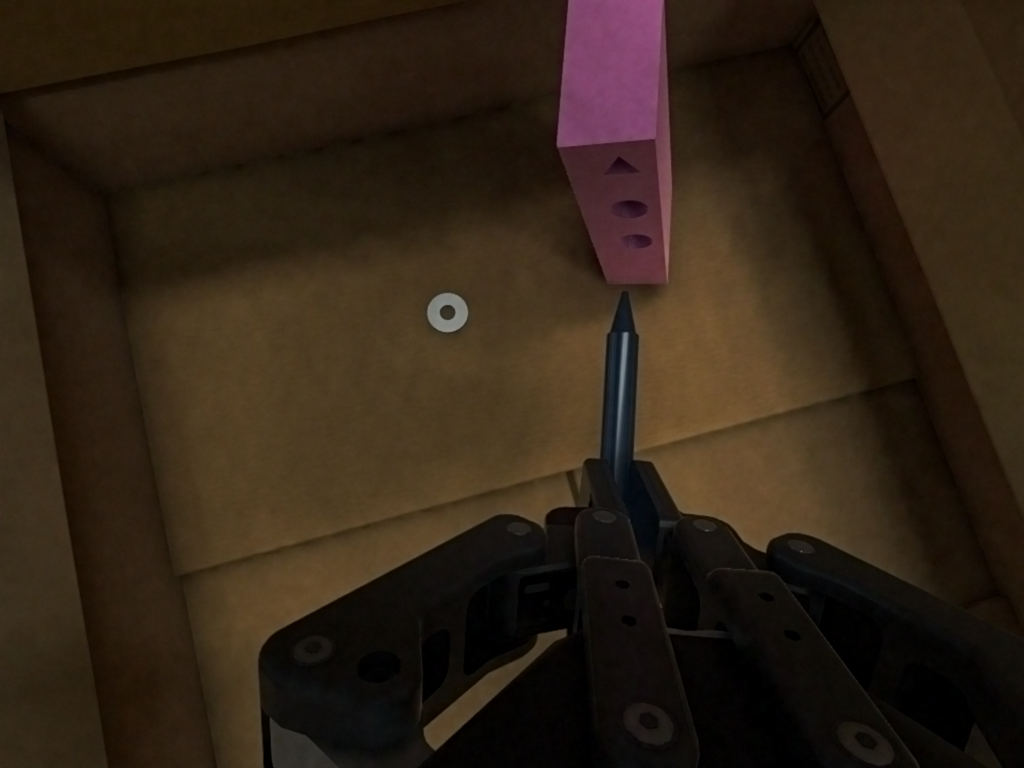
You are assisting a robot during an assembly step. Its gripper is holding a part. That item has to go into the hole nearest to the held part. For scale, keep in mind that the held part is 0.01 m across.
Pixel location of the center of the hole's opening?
(629, 209)
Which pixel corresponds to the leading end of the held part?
(625, 291)
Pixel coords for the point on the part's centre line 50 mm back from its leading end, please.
(617, 450)
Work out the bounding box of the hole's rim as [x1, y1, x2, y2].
[609, 200, 648, 218]
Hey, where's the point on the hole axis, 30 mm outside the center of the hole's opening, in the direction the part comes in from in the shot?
(624, 296)
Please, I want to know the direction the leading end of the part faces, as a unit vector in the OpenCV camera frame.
[0.08, -0.98, 0.17]
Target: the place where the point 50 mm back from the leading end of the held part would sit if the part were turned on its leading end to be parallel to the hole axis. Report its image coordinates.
(615, 450)
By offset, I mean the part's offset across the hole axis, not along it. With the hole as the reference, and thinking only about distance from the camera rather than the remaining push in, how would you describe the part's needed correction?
Further from the camera
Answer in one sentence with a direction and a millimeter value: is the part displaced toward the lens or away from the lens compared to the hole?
It is displaced 4.4 mm toward the lens.
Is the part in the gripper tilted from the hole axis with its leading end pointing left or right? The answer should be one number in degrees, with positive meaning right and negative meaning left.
-0.4
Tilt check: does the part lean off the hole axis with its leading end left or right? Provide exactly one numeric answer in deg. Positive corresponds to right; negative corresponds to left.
-0.4
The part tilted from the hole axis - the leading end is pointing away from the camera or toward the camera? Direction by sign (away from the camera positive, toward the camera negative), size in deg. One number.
0.4
